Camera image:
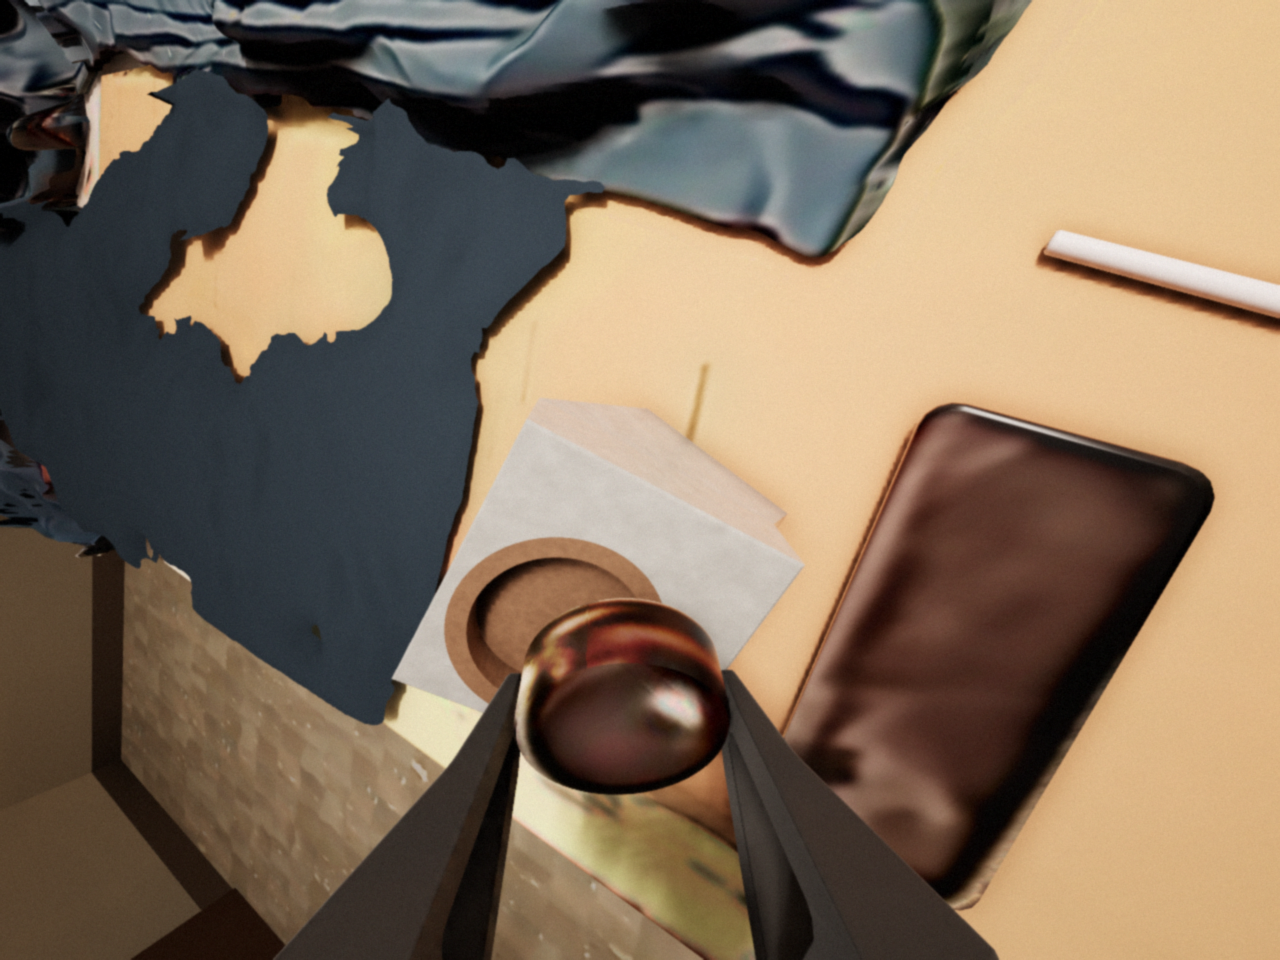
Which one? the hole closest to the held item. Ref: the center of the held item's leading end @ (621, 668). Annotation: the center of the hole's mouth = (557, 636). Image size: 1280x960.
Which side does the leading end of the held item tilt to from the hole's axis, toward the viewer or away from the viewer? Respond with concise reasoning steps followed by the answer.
If it were straight, the held item would be seen about 40° from end-on
It's seen about 50° from end-on
Its rear end leans 50 - 40 = 10° away from the viewer, so its leading end points toward the viewer
Final answer: toward

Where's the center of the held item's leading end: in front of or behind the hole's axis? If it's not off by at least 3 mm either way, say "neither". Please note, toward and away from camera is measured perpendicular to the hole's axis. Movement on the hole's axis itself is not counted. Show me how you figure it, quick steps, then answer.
Leading end at (621, 668), hole at (557, 636)
Gap along the axis ≈ 16.3 mm
Pushed straight in, it lands at (619, 632)
Its miss has a component of 4.0 px toward the viewer
Scale that way ≈ 2.72 px/mm
Offset = 4.0 / 2.72 = 1.5 mm
Final answer: neither

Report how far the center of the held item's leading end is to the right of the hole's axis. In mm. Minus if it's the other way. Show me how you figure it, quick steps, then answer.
Leading end at (621, 668), hole at (557, 636)
Gap along the axis ≈ 16.3 mm
Pushed straight in, it lands at (619, 632)
Its miss has a component of 61.9 px to the right
Scale that way ≈ 3.25 px/mm
Offset = 61.9 / 3.25 = 19.0 mm
Final answer: 19.0

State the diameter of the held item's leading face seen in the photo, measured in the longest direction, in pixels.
193

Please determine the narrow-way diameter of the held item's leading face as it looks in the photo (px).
131

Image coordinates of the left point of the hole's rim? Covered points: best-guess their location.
(466, 636)

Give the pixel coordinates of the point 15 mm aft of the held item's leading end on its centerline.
(623, 717)

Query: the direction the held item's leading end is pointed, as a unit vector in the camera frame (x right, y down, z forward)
[-0.05, -0.50, 0.87]

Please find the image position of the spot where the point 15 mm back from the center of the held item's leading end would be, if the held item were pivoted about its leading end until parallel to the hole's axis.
(624, 709)
